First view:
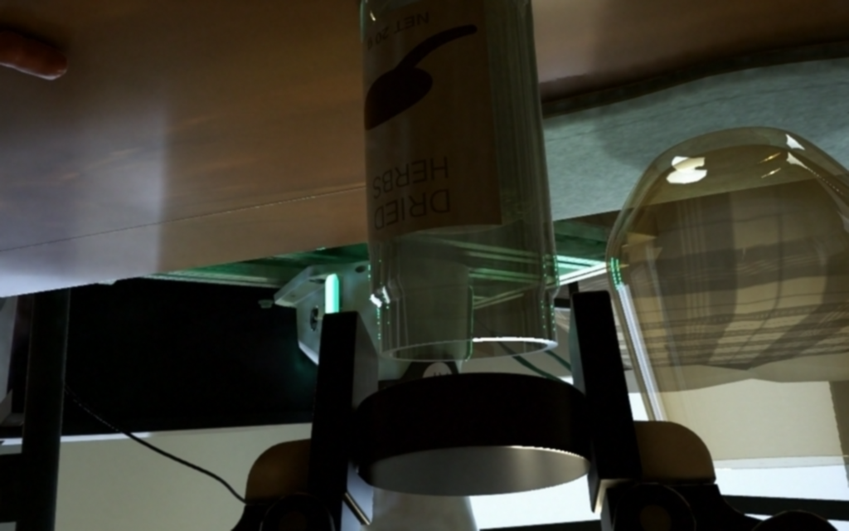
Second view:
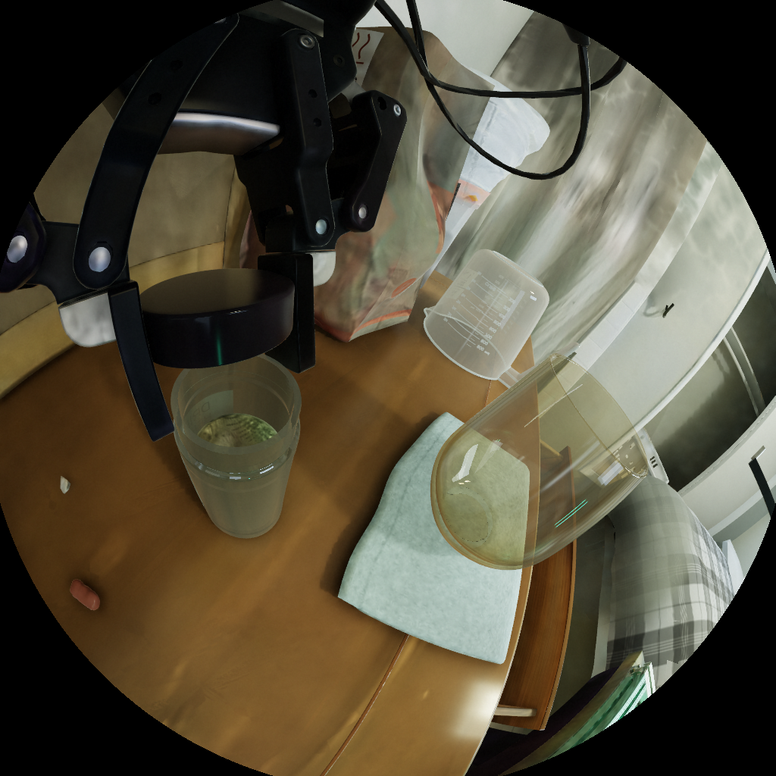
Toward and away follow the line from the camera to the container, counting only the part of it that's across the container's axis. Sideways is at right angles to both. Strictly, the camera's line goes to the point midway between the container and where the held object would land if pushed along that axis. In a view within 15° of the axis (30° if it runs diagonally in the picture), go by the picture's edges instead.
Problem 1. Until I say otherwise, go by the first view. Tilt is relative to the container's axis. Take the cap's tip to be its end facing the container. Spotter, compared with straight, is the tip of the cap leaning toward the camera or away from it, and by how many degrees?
Away from the camera, 15°
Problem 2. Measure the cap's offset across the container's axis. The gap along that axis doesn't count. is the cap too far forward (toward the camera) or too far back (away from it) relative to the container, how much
too far forward, 14.1 mm
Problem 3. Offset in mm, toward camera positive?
14.1 mm
